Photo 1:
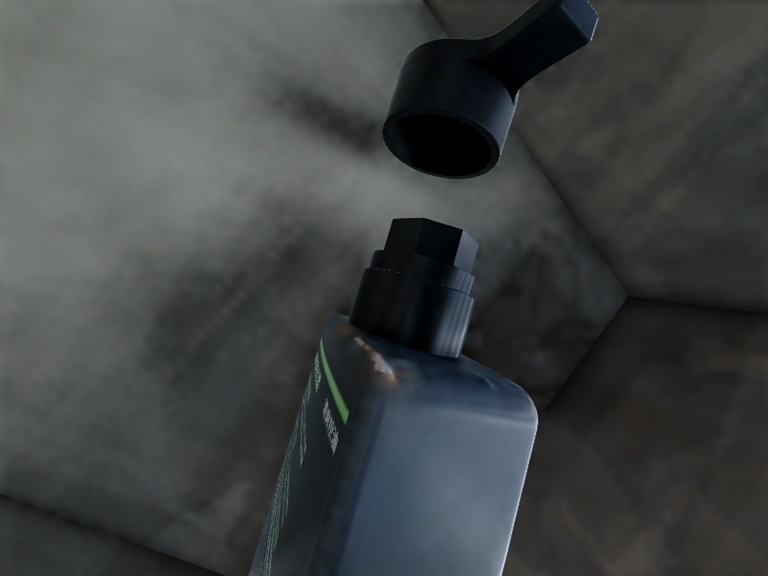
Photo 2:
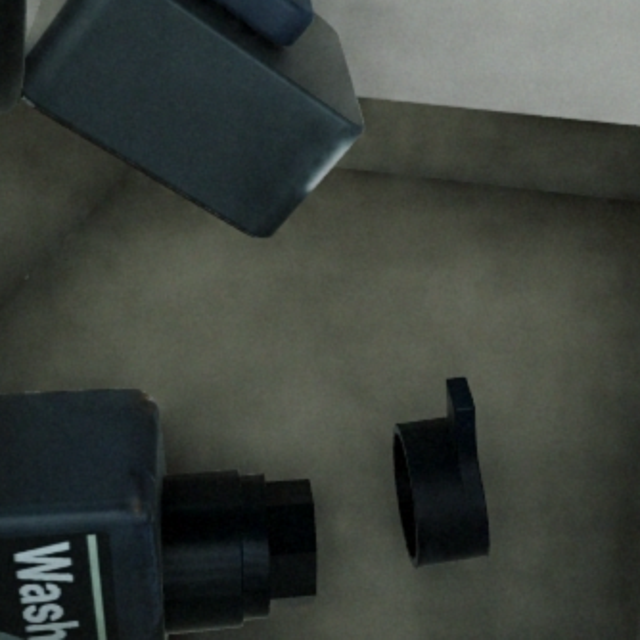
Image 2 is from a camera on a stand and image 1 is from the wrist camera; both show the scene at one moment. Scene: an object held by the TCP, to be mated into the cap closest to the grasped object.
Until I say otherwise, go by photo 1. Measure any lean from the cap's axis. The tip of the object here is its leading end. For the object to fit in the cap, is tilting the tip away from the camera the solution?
No

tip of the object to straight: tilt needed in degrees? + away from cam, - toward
-5°

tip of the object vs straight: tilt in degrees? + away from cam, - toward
+5°

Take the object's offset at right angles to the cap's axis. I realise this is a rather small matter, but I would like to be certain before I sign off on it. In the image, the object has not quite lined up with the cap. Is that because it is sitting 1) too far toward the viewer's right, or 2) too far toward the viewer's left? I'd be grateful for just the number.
1

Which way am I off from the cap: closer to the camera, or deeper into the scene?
Deeper into the scene.
